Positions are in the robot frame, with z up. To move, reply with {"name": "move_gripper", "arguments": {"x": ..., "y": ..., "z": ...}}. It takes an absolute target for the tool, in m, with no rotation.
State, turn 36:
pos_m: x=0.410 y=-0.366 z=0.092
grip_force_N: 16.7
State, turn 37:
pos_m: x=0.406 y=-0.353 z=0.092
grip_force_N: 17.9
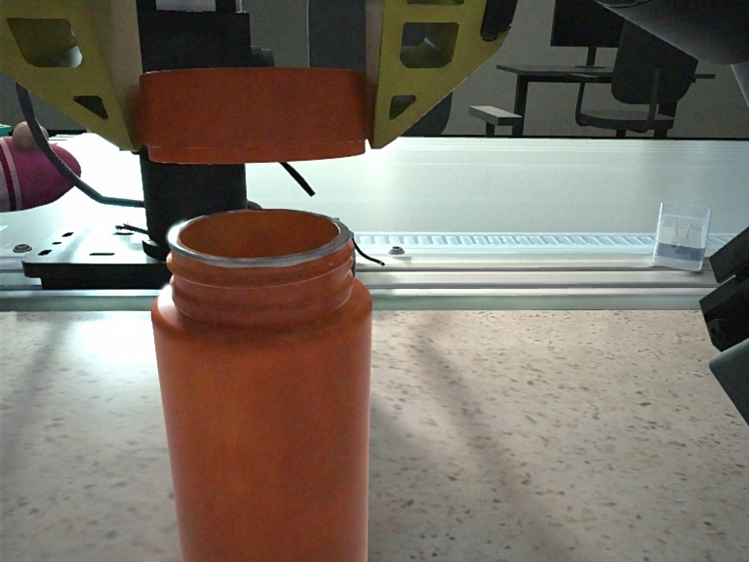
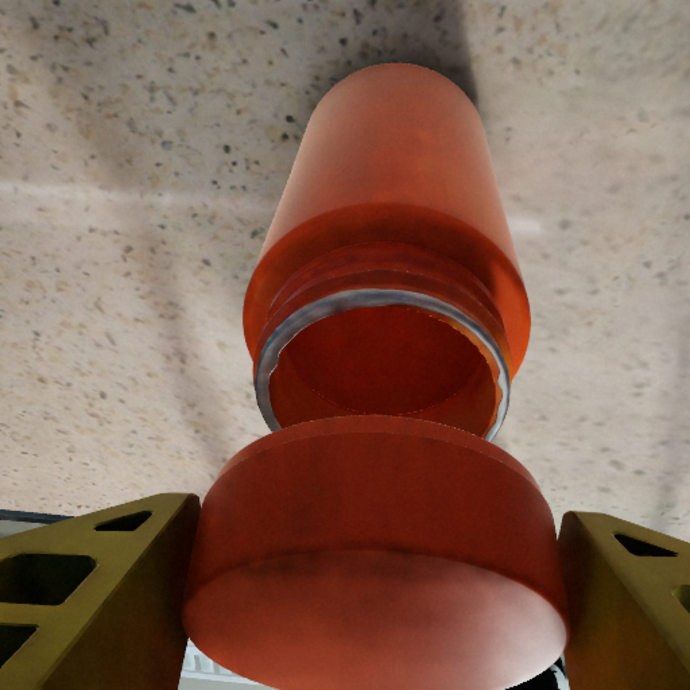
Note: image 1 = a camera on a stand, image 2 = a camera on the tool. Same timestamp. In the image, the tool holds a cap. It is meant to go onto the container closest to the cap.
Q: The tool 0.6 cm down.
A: {"name": "move_gripper", "arguments": {"x": 0.406, "y": -0.353, "z": 0.086}}
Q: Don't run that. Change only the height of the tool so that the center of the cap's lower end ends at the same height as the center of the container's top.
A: {"name": "move_gripper", "arguments": {"x": 0.406, "y": -0.353, "z": 0.076}}
